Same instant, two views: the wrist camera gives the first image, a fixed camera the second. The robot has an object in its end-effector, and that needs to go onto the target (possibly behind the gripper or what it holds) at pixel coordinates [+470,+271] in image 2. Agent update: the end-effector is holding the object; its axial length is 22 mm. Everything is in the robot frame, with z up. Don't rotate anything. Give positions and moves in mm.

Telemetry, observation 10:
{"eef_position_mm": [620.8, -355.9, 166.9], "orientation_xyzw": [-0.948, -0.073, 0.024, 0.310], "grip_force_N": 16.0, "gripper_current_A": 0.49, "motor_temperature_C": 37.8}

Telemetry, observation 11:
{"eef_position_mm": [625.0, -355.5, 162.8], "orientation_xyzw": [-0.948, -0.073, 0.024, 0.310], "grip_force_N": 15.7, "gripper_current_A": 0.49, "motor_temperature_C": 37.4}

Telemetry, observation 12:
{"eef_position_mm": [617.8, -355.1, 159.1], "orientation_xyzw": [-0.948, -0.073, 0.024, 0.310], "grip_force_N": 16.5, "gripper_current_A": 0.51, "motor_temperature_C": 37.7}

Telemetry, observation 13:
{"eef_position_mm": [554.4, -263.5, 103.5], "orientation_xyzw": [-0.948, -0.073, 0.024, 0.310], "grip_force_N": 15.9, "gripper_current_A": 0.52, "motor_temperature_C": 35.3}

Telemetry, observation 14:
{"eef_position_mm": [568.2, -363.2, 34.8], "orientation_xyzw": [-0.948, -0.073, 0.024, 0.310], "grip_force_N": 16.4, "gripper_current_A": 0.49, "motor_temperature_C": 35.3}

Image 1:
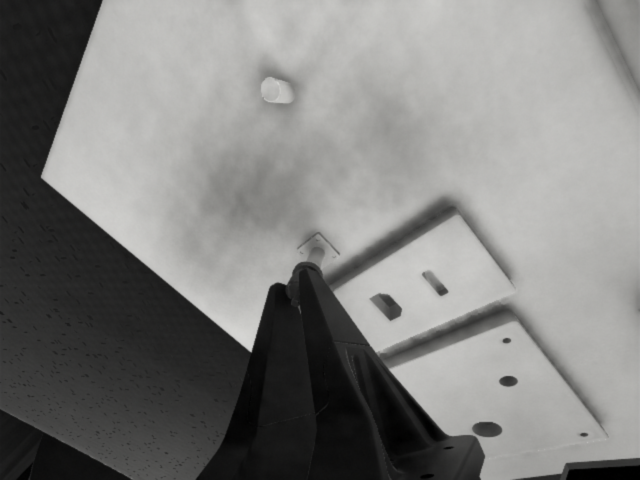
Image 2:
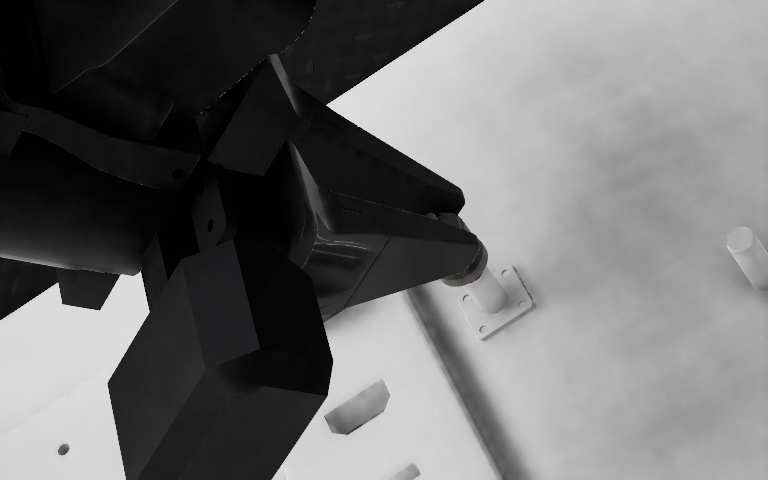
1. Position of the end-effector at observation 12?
[617.8, -355.1, 159.1]
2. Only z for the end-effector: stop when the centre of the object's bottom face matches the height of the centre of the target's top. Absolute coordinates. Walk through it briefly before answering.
Now at [568.2, -363.2, 34.8]
Move by [0.0, 0.0, -0.9]
x: 568.2 + 0.0 = 568.2
y: -363.2 + 0.0 = -363.2
z: 34.8 - 0.9 = 33.9
=> [568.2, -363.2, 33.9]
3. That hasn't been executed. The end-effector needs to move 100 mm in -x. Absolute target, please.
[468.2, -363.2, 34.8]
